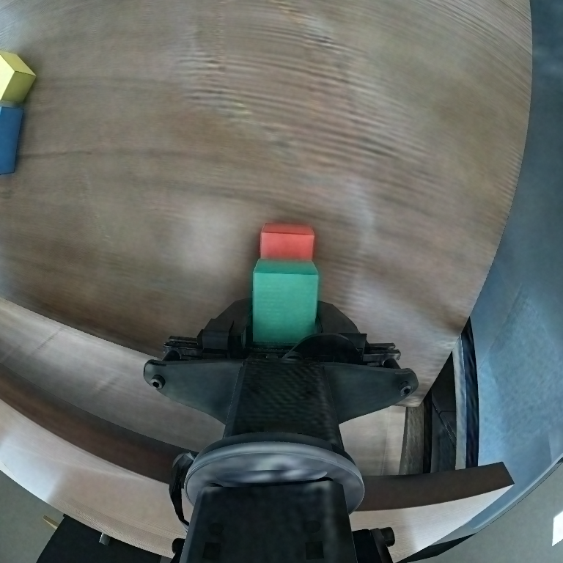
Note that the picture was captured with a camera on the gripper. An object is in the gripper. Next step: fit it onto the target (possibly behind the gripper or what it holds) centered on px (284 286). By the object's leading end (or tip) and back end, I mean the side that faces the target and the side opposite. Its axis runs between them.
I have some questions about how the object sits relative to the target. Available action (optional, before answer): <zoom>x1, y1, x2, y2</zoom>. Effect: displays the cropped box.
<zoom>220, 210, 440, 430</zoom>
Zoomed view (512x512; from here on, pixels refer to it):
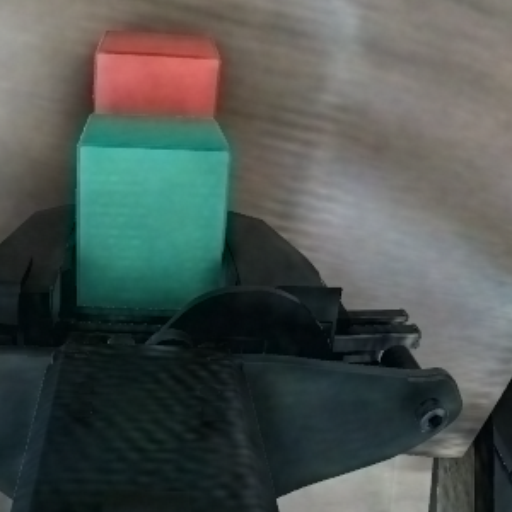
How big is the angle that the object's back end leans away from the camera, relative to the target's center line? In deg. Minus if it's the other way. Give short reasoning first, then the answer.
Leading end at [147, 236]
20 mm back along its center line: [147, 271]
If it were straight, that would be at [145, 278]
The difference has a component of 6.3 px closer to the camera
At about 3.98 px/mm, that's 6.3 / 3.98 = 1.6 mm
Its back end leans asin(1.6 / 20) = 5° that way, so its leading end points farther from the camera
Answer: -5
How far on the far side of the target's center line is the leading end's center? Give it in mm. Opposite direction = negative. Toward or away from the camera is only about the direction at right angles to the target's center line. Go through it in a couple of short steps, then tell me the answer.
Leading end at [147, 236], target at [149, 177]
Gap along the axis ≈ 5.3 mm
Pushed straight on, it lands at [148, 226]
Its miss has a component of 49.0 px farther from the camera
Scale that way ≈ 3.7 px/mm
Offset = 49.0 / 3.7 = 13.2 mm
Answer: 13.2
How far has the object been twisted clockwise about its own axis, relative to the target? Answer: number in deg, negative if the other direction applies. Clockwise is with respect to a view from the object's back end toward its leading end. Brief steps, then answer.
Across its leading end, its midline runs from [87, 233] to [208, 237]
Matched to the target, that would run from [87, 232] to [208, 239]
So it's rolled about 2° counterclockwise
Answer: -2
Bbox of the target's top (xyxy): [85, 48, 223, 289]
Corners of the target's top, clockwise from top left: [93, 48], [223, 57], [198, 289], [85, 281]
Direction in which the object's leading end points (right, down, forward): [0.01, -0.29, 0.96]
